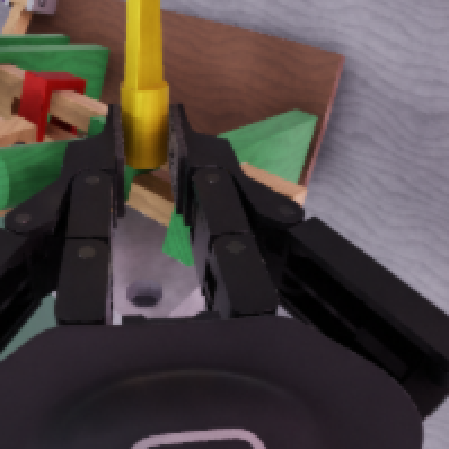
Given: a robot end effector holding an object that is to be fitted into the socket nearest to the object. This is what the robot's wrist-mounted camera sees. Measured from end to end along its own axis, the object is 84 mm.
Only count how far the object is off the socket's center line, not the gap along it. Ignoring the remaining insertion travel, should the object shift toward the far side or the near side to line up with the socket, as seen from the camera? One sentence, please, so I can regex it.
It should shift toward the far side.

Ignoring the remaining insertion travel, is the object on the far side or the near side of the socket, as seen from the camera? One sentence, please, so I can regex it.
It is on the near side.

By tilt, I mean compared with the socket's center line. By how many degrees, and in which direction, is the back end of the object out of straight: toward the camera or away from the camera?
11°, away from the camera

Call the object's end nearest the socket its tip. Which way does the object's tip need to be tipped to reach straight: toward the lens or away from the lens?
Away from the lens, by 11°.

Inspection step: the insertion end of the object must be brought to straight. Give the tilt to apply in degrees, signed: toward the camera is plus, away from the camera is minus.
-11°
